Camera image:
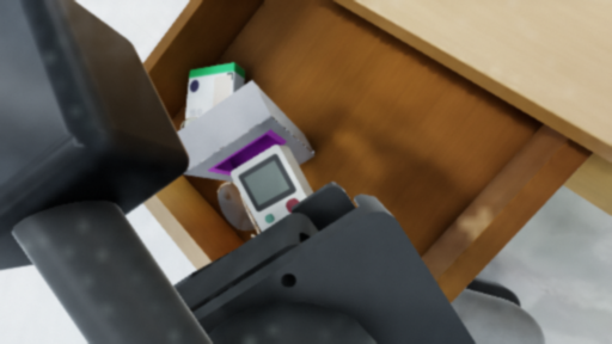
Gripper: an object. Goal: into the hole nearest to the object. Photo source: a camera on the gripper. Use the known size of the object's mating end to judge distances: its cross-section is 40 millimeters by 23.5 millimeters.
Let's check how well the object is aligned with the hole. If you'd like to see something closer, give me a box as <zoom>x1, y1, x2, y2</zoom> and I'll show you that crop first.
<zoom>190, 110, 320, 240</zoom>
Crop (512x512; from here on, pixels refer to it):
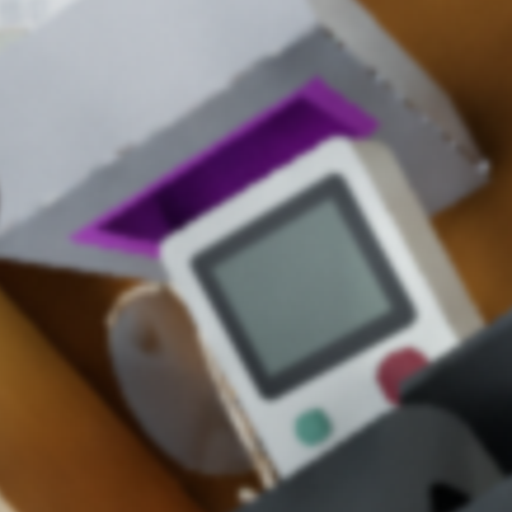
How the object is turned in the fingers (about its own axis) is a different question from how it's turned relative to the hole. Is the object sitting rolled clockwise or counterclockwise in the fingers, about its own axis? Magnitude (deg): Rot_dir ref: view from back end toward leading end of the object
Counterclockwise, 6.1 deg
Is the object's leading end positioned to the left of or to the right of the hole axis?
Right
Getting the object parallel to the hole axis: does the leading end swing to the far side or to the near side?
Far side
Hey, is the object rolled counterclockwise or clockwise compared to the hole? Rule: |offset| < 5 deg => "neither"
neither
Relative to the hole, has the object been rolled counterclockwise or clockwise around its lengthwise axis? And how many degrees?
Counterclockwise, 2.8 deg
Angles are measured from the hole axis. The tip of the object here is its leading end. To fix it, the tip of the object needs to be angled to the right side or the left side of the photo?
It needs to be angled to the right side.
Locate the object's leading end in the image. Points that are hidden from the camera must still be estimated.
(273, 188)
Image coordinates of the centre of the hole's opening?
(234, 179)
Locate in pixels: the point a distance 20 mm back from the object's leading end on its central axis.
(325, 284)
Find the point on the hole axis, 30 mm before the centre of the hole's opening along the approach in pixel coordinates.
(303, 320)
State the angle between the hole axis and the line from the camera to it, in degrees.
67.3 deg
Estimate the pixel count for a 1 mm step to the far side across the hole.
2.1
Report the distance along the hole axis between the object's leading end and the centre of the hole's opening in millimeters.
6 mm
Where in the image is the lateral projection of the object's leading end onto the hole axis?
(247, 205)
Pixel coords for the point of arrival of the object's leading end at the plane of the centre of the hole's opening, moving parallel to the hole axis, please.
(259, 161)
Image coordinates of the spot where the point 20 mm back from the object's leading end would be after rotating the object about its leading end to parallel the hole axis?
(320, 283)
